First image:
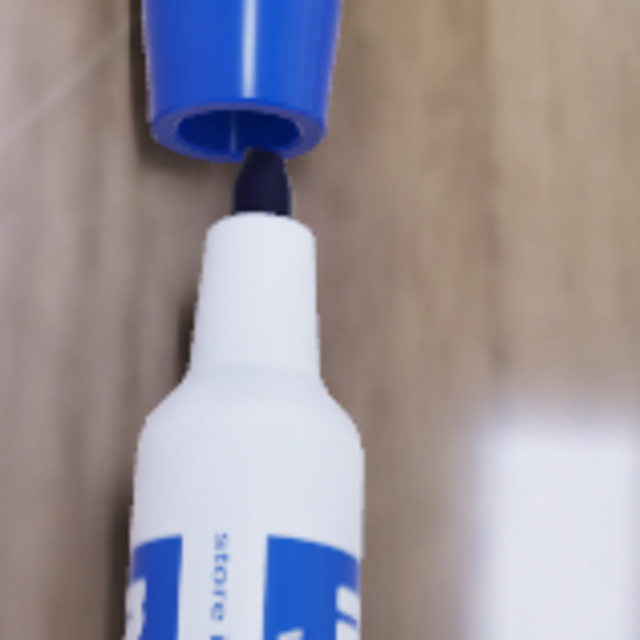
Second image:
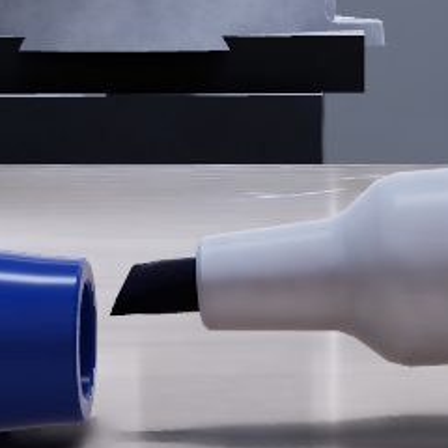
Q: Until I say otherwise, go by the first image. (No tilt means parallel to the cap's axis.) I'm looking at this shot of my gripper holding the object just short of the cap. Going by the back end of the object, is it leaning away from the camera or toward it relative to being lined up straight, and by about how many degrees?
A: Toward the camera, 4°
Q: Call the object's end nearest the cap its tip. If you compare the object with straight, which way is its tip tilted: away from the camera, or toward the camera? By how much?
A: Away from the camera, 4 degrees
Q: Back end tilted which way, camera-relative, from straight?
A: Toward the camera.
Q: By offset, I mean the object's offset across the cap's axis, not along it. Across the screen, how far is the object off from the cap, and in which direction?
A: 2 mm to the right
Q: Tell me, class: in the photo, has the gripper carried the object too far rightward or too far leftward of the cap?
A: It has carried it too far rightward.
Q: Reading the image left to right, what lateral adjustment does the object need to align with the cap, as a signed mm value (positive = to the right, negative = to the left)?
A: -2 mm
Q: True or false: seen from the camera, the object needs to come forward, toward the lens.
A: False
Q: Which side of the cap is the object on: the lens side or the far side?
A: the lens side
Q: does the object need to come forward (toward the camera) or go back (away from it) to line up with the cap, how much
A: back, 3 mm
